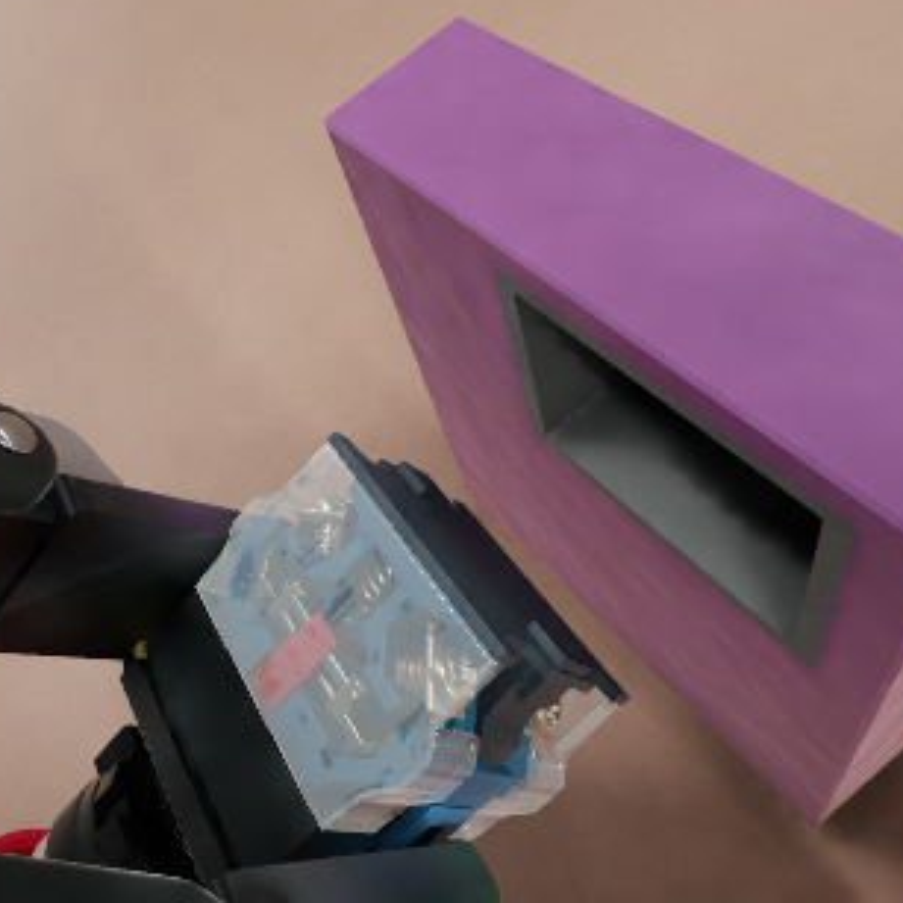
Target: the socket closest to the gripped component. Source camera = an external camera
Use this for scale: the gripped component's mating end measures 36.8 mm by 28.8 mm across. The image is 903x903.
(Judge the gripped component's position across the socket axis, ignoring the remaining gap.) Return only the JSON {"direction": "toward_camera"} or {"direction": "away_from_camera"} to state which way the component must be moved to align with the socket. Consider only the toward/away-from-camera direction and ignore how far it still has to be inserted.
{"direction": "toward_camera"}
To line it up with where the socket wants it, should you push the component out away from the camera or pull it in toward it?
Pull in
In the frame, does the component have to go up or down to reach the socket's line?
It has to go down in the frame.
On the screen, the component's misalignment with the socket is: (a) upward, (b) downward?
(a) upward
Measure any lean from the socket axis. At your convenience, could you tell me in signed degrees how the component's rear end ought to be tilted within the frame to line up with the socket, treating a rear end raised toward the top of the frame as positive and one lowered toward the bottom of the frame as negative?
+5°
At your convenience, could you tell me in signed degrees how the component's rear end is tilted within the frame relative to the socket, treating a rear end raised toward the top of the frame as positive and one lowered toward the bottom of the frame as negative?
-5°
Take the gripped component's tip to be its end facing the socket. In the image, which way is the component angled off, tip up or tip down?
Tip up
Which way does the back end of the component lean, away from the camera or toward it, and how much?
Away from the camera, 20 degrees.
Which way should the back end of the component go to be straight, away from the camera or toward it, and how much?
Toward the camera, 20 degrees.
